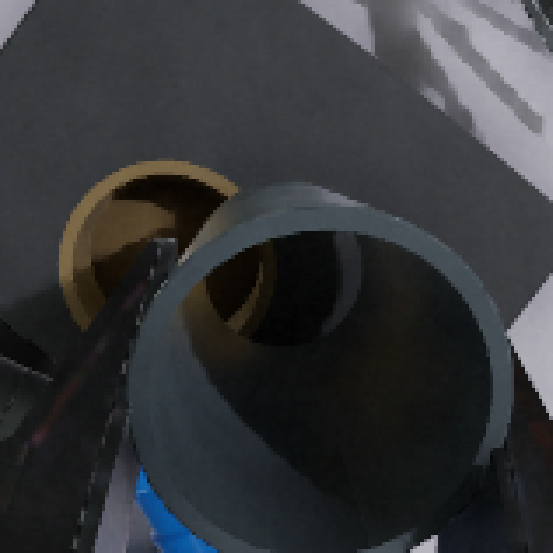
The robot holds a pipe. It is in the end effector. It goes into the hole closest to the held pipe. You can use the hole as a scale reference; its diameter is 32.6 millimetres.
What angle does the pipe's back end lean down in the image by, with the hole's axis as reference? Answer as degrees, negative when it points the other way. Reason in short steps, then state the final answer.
Leading end at (283, 270)
50 mm back along its center line: (303, 336)
If it were straight, that would be at (298, 364)
The difference has a component of 27.6 px up in the image
At about 9.44 px/mm, that's 27.6 / 9.44 = 2.9 mm
Its back end leans asin(2.9 / 50) = 3° that way, so its leading end points down in the image
Answer: -3
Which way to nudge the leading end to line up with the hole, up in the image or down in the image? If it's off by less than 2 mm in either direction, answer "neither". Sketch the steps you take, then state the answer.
Leading end at (283, 270), hole at (165, 269)
Gap along the axis ≈ 7.1 mm
Pushed straight in, it lands at (281, 261)
Its miss has a component of 8.1 px up in the image
Scale that way ≈ 5.78 px/mm
Offset = 8.1 / 5.78 = 1.4 mm
Answer: neither
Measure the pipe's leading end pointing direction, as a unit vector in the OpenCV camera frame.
[0.01, -0.03, 1.00]
